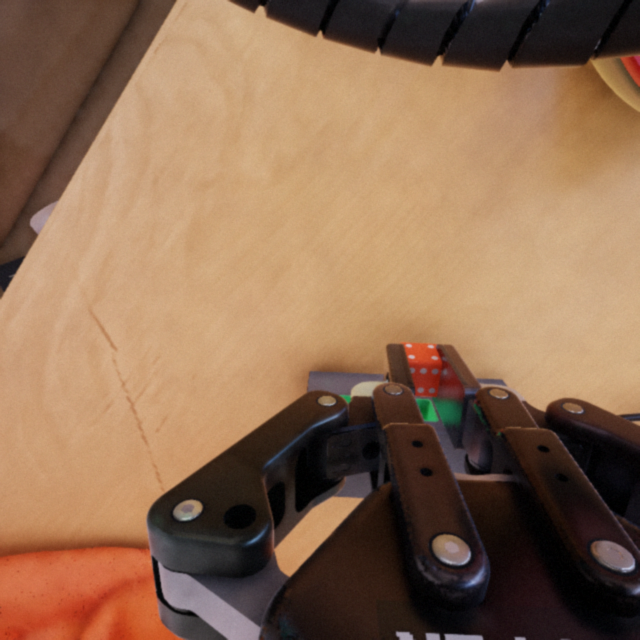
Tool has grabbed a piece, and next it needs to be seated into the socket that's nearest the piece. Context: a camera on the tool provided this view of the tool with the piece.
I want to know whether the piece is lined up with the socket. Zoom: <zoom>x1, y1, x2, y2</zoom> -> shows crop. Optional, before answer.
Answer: <zoom>370, 330, 510, 470</zoom>
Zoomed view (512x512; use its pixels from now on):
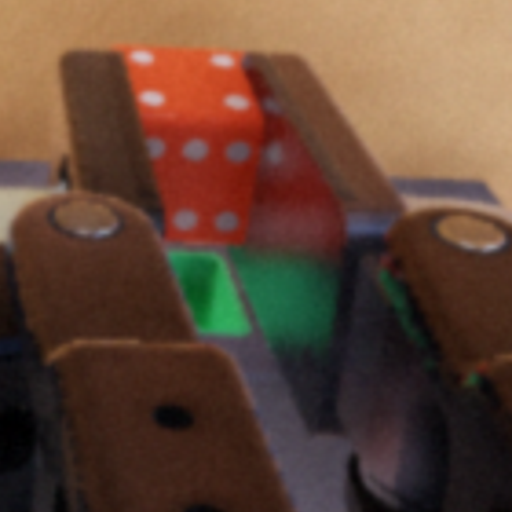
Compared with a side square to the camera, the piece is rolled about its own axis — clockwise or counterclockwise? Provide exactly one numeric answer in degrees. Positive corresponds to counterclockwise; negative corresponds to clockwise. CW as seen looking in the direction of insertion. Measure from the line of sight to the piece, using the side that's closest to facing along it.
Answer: 12.2
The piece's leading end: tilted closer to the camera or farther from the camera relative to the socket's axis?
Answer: Farther
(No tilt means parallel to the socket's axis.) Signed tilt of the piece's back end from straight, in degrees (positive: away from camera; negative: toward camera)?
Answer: -7.2°
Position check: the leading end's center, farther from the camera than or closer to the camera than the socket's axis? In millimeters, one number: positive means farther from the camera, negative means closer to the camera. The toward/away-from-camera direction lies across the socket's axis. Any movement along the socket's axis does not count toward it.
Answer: -4.5
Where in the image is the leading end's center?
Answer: (170, 205)
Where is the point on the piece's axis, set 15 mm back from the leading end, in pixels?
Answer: (187, 81)
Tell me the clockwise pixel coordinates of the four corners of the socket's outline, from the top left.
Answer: (76, 250), (216, 256), (245, 331), (93, 324)
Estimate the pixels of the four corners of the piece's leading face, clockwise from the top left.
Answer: (90, 161), (231, 168), (257, 252), (105, 245)
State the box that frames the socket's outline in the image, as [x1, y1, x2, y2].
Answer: [76, 250, 245, 331]
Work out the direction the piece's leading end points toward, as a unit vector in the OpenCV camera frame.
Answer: [-0.02, 0.90, 0.44]
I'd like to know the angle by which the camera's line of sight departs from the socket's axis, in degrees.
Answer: 60.6 deg
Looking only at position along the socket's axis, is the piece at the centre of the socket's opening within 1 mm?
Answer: No
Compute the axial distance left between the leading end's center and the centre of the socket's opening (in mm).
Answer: 12.6 mm
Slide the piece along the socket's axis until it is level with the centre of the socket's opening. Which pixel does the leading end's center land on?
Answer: (158, 310)
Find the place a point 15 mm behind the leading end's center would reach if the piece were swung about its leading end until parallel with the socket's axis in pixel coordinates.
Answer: (185, 73)
